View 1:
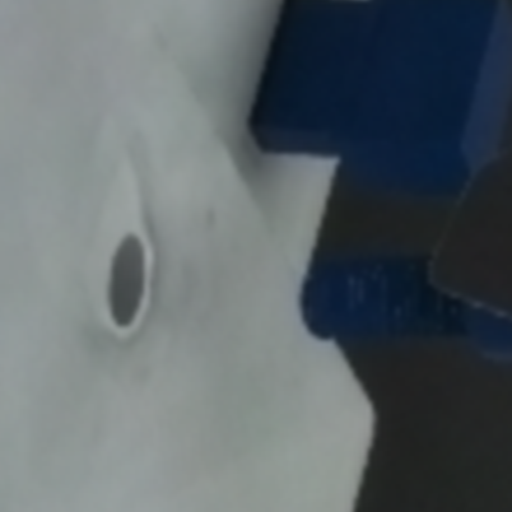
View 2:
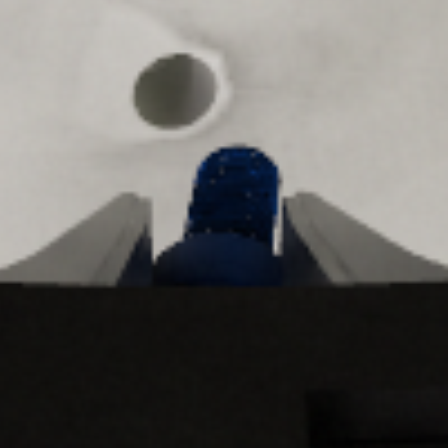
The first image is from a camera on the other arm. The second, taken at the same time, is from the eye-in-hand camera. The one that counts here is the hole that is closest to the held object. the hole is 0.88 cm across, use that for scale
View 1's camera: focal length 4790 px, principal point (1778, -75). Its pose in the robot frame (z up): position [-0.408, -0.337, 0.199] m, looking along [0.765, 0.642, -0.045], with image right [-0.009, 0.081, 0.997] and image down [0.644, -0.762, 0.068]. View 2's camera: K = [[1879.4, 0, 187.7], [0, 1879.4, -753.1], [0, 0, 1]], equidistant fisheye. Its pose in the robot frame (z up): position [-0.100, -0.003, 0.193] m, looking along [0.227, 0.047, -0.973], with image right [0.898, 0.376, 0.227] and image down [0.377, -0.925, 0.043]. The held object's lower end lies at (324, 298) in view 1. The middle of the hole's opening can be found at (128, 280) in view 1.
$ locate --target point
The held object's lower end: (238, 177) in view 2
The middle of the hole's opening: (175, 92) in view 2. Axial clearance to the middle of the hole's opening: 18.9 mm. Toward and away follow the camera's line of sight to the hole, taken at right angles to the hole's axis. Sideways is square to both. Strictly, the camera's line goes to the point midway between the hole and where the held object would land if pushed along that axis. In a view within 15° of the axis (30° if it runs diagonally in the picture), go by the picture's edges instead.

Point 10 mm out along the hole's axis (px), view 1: (229, 287)
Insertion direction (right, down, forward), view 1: [-1.00, -0.07, 0.05]
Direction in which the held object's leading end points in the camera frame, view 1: [-0.94, 0.05, 0.35]
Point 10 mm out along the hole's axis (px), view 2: (197, 137)
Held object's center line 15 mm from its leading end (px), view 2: (225, 259)
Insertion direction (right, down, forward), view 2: [-0.23, -0.04, 0.97]
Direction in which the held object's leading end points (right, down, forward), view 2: [0.10, -0.03, 0.99]
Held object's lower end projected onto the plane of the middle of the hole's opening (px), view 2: (192, 90)
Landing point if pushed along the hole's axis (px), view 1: (135, 284)
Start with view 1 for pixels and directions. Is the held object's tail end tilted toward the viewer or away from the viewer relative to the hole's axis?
Toward
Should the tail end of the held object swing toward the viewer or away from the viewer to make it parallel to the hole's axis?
Away
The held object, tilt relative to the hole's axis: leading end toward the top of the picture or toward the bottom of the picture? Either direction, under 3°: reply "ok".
Down
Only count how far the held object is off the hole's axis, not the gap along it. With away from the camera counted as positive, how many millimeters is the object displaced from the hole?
1.8 mm
